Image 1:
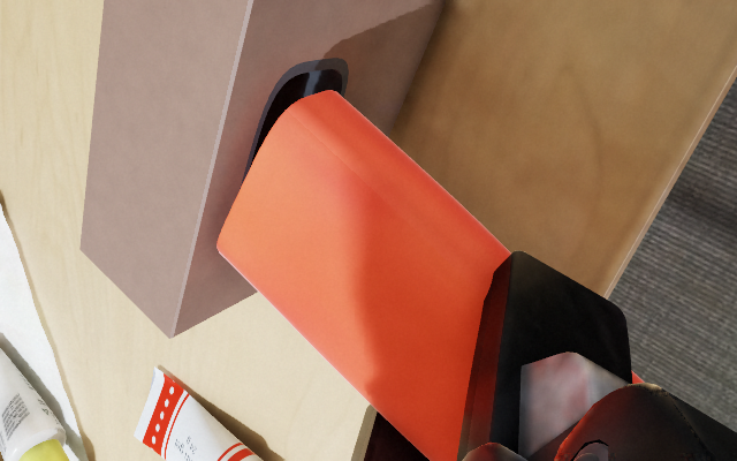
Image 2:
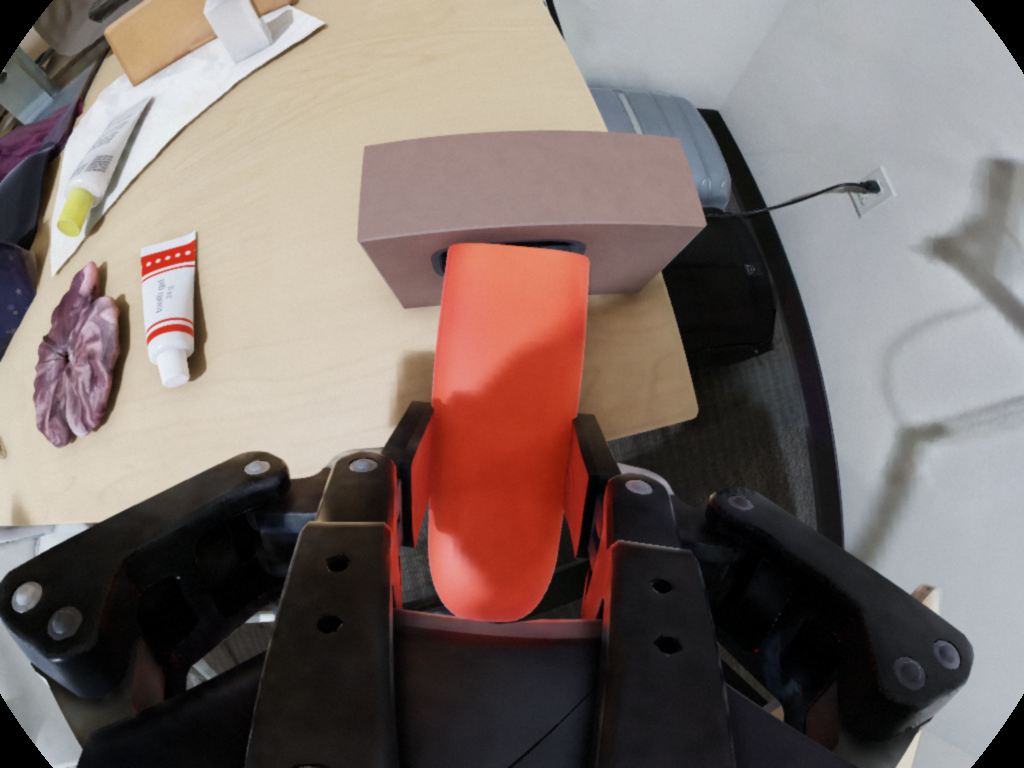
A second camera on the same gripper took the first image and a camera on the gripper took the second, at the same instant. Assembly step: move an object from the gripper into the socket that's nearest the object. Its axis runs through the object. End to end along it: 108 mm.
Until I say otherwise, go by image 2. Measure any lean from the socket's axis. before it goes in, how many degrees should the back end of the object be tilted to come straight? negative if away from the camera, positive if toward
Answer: +4°
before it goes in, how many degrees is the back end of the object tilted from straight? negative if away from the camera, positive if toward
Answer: -4°
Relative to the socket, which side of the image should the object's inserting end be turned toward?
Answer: Left
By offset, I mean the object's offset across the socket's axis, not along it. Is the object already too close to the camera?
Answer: Yes
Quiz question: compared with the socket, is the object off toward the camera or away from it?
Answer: Toward it
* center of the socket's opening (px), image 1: (287, 163)
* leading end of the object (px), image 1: (273, 174)
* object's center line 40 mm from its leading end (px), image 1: (423, 317)
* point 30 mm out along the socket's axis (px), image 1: (396, 247)
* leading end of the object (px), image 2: (518, 257)
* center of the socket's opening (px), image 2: (508, 259)
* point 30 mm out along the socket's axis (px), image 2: (517, 352)
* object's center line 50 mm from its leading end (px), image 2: (503, 430)
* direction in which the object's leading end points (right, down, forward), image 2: [0.09, -1.00, 0.05]
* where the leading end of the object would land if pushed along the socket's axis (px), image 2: (517, 246)
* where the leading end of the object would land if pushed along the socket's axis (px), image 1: (260, 164)
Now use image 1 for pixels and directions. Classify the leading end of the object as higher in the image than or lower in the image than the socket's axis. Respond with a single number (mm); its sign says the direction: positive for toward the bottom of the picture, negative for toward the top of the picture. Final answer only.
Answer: 3
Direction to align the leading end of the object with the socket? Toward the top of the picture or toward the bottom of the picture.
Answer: up
